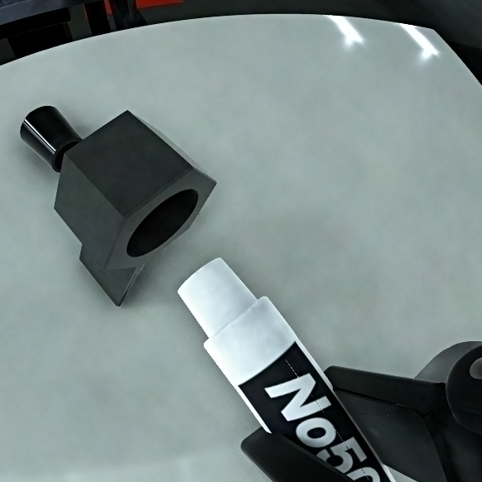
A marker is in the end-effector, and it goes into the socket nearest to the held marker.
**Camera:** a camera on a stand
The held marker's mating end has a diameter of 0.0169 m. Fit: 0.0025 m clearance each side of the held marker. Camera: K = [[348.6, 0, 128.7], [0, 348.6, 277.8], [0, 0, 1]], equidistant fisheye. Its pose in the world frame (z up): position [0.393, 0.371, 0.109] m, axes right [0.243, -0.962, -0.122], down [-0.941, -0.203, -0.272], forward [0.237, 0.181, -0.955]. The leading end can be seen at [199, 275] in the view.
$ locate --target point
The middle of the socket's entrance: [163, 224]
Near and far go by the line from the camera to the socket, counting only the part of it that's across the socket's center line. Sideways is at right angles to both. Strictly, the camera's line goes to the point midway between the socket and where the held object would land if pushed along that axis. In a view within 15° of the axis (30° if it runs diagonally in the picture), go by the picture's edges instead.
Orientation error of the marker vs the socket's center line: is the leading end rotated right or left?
Right
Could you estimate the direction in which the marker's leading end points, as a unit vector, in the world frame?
[0.66, 0.75, -0.01]
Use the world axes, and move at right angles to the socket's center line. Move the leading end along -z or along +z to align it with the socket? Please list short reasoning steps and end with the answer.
Move right ≈ 1.8 mm, along [0.77, -0.59, 0.25]
Move farther from the camera ≈ 2.1 mm, along [0.20, -0.15, -0.97]
z: 1.8 × 0.25 + 2.1 × -0.97 = -1.6 mm
Final answer: -z
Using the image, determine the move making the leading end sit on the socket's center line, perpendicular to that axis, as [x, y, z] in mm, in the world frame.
[1.8, -1.4, -1.6]
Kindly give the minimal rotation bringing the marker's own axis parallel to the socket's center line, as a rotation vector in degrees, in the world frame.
[0, 0, 4]
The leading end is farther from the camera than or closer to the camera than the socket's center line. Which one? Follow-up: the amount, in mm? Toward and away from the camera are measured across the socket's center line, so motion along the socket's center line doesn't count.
Closer, 2.1 mm
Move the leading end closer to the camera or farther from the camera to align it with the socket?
Farther
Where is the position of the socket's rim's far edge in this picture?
[172, 235]
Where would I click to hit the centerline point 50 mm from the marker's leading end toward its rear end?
[331, 455]
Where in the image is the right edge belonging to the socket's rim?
[197, 193]
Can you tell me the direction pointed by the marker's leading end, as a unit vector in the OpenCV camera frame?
[-0.56, -0.77, 0.30]
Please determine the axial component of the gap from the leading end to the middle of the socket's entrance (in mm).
14.9 mm
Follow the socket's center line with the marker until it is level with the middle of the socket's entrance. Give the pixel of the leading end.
[155, 227]
